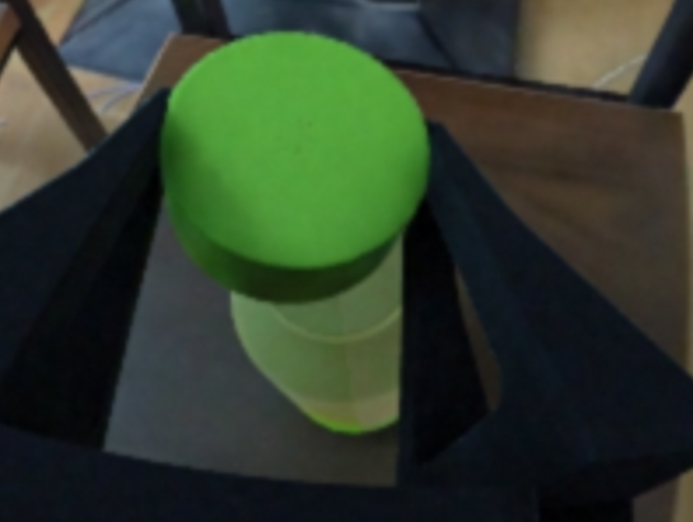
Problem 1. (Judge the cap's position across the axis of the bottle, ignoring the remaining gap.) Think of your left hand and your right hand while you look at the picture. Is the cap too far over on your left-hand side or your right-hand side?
It's too far over on the left-hand side.

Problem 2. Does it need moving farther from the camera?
No.

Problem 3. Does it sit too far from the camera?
Yes.

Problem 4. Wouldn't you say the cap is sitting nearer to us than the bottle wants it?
No

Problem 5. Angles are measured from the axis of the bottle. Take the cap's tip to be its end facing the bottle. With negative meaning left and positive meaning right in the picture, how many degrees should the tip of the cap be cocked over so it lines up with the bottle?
12°

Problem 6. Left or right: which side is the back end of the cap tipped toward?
Right
